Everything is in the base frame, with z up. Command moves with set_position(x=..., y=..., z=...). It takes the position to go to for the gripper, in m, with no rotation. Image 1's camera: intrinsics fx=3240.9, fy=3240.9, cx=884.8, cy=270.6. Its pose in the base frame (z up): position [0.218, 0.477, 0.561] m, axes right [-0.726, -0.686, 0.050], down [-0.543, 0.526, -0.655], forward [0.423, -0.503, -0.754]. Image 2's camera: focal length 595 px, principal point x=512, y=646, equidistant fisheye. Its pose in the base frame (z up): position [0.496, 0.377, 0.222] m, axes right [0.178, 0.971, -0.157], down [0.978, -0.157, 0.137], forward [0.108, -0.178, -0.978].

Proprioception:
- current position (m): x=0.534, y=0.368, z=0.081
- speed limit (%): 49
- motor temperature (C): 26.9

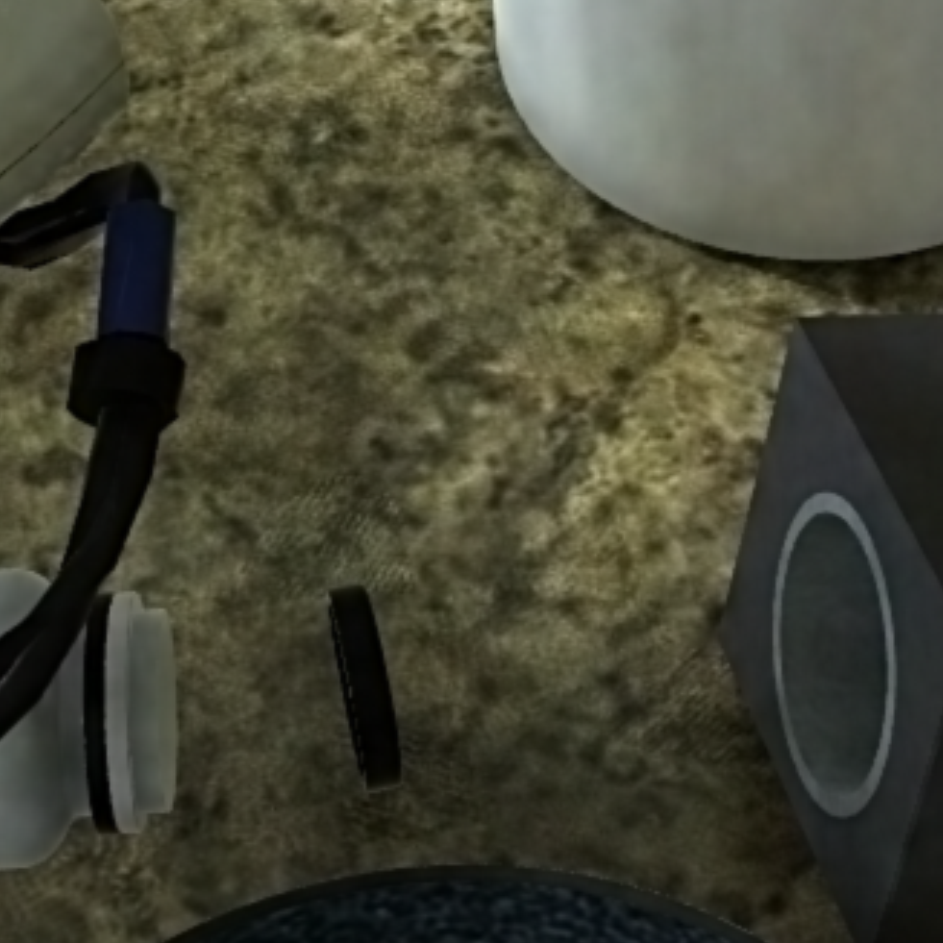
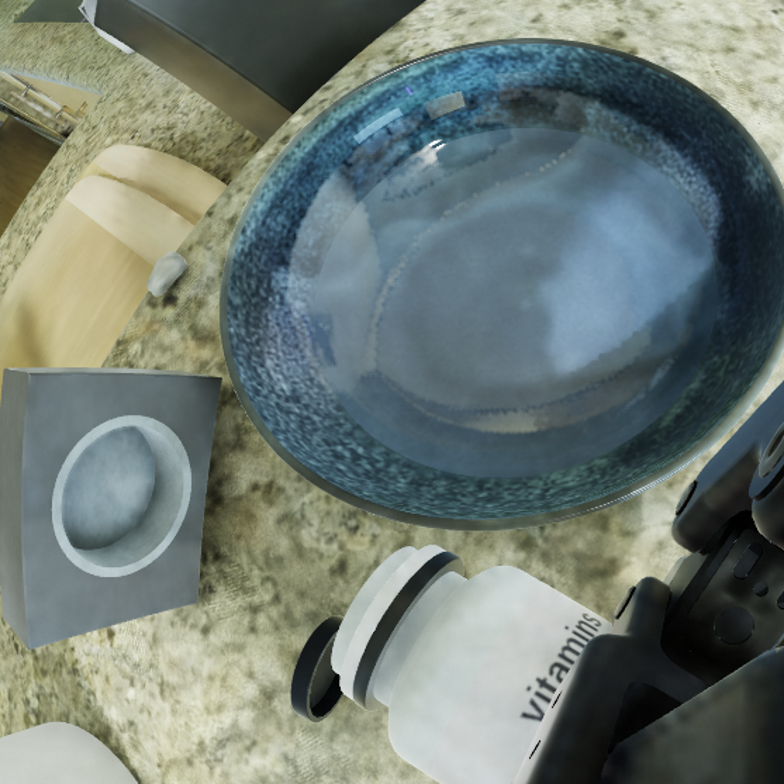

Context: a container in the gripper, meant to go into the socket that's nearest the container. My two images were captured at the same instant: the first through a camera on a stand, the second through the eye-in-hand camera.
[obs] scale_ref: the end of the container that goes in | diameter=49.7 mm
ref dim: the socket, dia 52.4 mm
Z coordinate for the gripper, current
0.081 m
